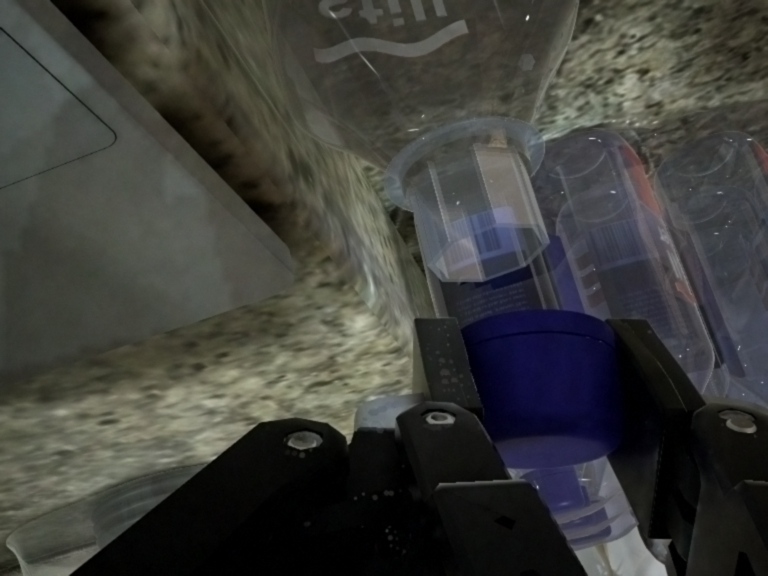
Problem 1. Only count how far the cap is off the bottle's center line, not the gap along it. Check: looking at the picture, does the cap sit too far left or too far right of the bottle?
Too far right
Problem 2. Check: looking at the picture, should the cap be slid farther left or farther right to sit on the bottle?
Farther left
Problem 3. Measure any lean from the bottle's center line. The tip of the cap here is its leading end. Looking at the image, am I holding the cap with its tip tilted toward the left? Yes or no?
No
